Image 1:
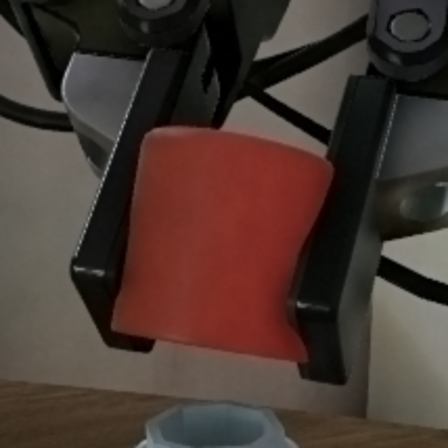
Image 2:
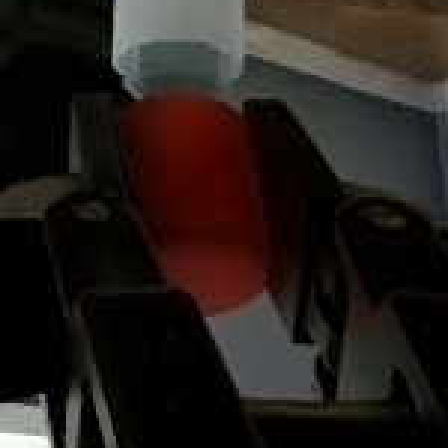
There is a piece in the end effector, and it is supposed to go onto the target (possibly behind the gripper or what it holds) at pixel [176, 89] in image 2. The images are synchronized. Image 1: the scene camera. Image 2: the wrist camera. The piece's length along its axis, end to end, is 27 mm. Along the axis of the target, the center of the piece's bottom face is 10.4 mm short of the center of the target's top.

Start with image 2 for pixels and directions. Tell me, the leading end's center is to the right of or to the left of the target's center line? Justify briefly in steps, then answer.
Leading end at [171, 141], target at [176, 89]
Gap along the axis ≈ 10.4 mm
Pushed straight on, it lands at [172, 84]
Its miss has a component of 3.6 px to the left
Scale that way ≈ 5.71 px/mm
Offset = 3.6 / 5.71 = 0.6 mm
So: left

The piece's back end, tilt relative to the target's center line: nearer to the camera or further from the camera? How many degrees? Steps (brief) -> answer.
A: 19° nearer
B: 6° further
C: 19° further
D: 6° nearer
If it were straight, the piece would be seen about 72° from end-on
It's seen about 53° from end-on
Its back end leans 72 - 53 = 19° nearer to the camera, so its leading end points further from the camera
So: A

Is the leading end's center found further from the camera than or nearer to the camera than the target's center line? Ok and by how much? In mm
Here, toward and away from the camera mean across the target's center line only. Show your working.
Image 2: leading end at [171, 141], target at [176, 89]
Image 1: leading end at [210, 346], target at [214, 425]
Let g be the gap along the axis, d the offset away from image 2's camera, and s the offset to the right in image 2
s ≈ -0.6 mm
In image 2 it looks 8.9 mm out along the axis: 0.94 g + 0.35 d = 8.9
In image 1 it looks 10.5 mm out along the axis: 0.92 g - 0.39 d - 0.06 s = 10.5
Solving: g = 10.4 mm, d = -2.4 mm
So: 2.4 mm nearer

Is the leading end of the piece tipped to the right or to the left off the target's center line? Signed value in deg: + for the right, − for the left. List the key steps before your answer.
Leading end at [171, 141]
20 mm back along its center line: [185, 243]
If it were straight, that would be at [167, 259]
The difference has a component of 17.4 px to the right
At about 6.35 px/mm, that's 17.4 / 6.35 = 2.7 mm
Its back end leans asin(2.7 / 20) = 8° that way, so its leading end points to the left
So: -8
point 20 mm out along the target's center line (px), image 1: [210, 282]
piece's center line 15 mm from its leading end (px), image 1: [228, 235]
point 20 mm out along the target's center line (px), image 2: [173, 200]
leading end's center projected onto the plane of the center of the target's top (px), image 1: [212, 418]
